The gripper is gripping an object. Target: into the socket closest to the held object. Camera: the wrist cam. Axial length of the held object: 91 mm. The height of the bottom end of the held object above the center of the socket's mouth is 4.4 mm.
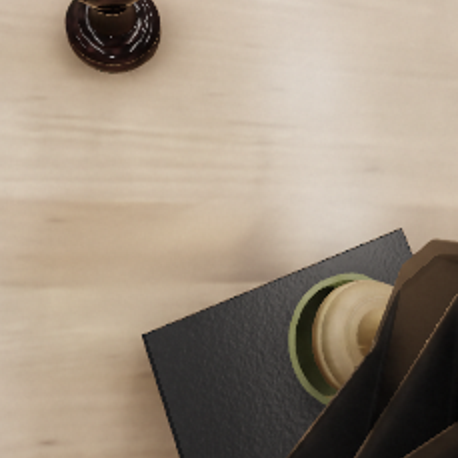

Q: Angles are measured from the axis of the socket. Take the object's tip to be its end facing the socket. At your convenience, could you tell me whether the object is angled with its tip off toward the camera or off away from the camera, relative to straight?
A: Toward
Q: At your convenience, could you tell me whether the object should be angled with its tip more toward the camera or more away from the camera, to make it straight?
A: Away
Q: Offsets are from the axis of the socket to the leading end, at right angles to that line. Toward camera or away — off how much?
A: 1.6 mm away from the camera.
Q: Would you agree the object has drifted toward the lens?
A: No
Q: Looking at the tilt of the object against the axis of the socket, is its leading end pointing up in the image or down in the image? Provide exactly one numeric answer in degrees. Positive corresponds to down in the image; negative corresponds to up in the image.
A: 1
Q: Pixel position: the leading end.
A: (361, 338)
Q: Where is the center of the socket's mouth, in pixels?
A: (351, 339)
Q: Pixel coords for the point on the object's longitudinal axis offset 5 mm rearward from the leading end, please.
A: (369, 338)
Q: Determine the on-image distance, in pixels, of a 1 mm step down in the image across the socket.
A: 3.8
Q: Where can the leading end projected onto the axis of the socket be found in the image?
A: (355, 339)
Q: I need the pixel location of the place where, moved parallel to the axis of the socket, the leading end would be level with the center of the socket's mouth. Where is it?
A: (356, 338)
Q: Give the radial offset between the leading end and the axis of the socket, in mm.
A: 1.6 mm
